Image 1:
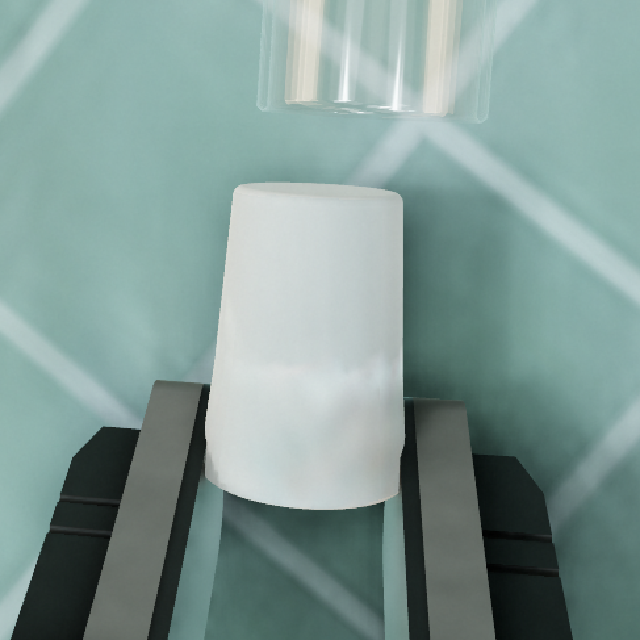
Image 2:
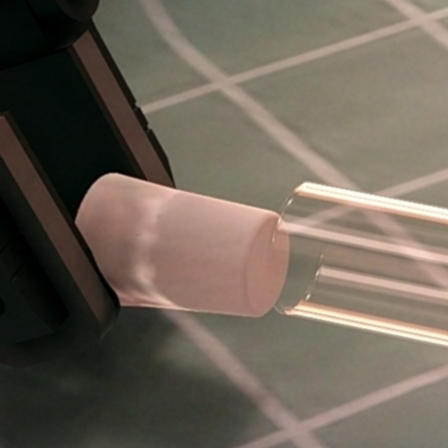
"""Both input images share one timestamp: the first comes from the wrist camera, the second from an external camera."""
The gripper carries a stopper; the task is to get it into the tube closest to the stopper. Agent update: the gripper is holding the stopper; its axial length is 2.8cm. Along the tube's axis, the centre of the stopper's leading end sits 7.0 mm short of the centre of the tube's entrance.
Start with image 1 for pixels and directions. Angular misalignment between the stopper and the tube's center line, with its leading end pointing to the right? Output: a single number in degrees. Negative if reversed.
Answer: -1
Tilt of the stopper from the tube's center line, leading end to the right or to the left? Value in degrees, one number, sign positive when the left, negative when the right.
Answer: +1
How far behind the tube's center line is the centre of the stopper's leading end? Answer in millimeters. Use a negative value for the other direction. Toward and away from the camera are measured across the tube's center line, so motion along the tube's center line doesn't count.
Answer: +7.2
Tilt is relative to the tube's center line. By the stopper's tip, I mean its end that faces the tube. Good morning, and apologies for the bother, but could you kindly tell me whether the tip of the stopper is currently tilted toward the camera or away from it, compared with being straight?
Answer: Toward
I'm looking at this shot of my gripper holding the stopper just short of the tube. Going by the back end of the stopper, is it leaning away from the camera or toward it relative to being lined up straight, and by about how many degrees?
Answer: Away from the camera, 2°
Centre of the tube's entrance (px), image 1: (370, 115)
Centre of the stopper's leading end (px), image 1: (317, 188)
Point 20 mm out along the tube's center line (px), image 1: (353, 341)
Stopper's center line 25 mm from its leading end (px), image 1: (303, 445)
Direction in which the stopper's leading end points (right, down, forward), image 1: [0.04, -0.99, -0.13]
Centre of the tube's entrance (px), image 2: (295, 247)
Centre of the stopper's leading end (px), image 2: (268, 264)
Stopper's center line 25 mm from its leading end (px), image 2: (118, 240)
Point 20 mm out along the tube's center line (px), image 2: (173, 222)
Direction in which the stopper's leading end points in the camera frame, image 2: [0.93, 0.14, -0.33]
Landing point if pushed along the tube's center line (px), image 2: (310, 273)
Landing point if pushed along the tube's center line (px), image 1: (323, 114)
